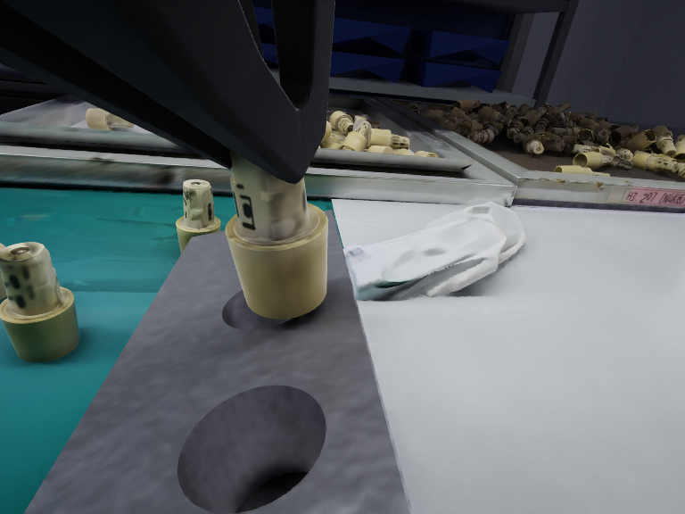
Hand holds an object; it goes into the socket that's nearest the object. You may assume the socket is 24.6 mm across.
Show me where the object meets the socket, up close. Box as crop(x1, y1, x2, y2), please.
crop(210, 90, 460, 340)
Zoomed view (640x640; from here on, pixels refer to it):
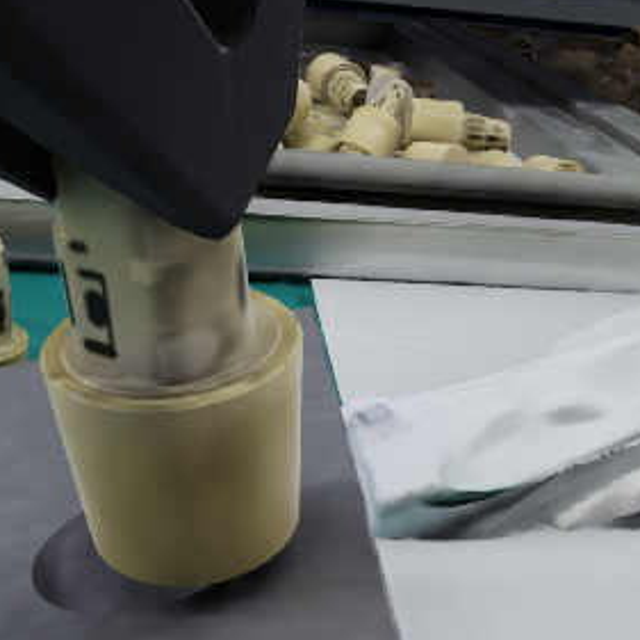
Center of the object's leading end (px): (196, 518)
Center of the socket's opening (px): (150, 540)
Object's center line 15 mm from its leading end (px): (178, 383)
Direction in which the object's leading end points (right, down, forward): [0.03, 0.84, 0.55]
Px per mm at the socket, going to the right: 10.1
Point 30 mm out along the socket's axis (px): (68, 255)
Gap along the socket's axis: 4.1 mm
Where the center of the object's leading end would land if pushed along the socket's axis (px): (206, 554)
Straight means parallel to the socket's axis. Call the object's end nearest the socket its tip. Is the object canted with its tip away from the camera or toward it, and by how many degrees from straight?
Tip away from the camera, 9.4°
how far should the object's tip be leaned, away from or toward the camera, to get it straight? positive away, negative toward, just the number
-9.4°
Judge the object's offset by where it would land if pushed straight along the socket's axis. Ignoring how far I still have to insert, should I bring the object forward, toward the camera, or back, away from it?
I should bring it back.
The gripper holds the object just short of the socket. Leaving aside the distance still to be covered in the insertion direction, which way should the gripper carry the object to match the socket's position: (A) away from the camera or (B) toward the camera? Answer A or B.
A
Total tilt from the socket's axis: 10.8°
